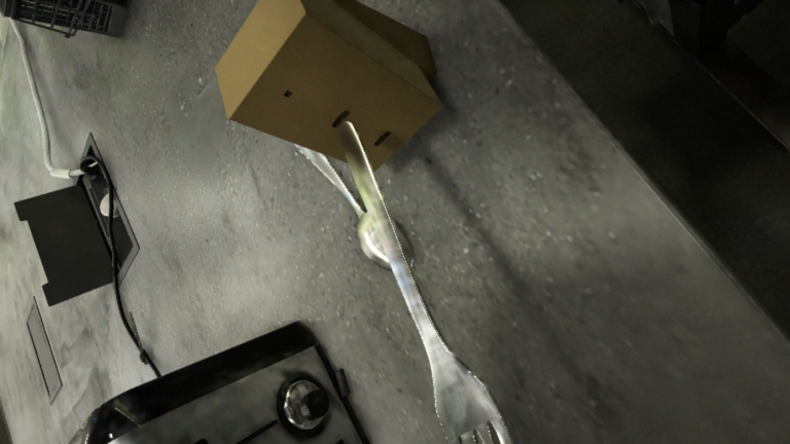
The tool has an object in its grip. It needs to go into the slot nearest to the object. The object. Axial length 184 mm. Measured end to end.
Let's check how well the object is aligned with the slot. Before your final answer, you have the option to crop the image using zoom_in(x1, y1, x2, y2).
zoom_in(270, 50, 410, 190)
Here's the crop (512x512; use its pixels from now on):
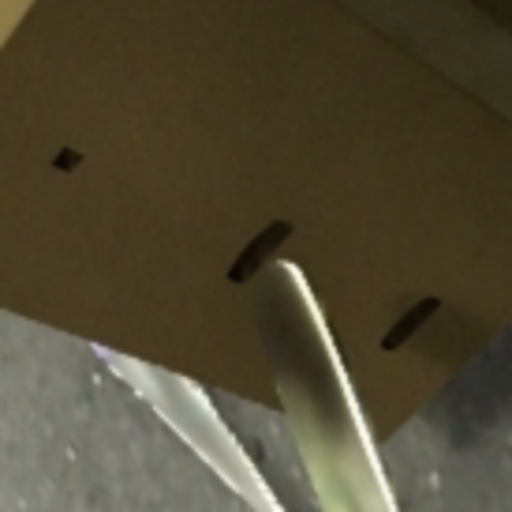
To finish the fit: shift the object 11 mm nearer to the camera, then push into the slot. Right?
No. That move goes the wrong way. Tilt the object's back end 7° further from the camera, pivoting on its leading end. Shift the object 11 mm further from the camera. Then slide it straight in.
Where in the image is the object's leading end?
(266, 273)
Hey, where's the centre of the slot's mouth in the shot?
(258, 251)
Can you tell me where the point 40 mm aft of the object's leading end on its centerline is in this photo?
(350, 468)
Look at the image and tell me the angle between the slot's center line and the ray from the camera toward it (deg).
46°
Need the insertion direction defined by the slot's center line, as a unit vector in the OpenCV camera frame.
[-0.36, -0.80, 0.47]
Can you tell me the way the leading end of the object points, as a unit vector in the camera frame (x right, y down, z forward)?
[-0.33, -0.74, 0.58]
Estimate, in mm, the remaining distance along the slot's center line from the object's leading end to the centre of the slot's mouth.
15 mm
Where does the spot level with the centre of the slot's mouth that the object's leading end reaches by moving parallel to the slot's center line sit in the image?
(234, 199)
